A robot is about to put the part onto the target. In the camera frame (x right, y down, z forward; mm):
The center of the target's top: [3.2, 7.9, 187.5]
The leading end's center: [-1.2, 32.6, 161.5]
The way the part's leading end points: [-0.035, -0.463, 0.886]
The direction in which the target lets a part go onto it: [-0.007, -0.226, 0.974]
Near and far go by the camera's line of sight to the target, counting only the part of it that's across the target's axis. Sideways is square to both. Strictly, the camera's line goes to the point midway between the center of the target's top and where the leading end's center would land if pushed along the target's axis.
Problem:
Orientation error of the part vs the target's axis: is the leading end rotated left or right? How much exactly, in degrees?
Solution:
left, 1°
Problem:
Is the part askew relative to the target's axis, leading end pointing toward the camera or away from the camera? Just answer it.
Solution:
toward
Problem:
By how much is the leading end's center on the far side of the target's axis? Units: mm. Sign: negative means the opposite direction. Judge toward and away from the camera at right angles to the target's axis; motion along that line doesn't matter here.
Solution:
18.0
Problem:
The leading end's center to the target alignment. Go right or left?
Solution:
right
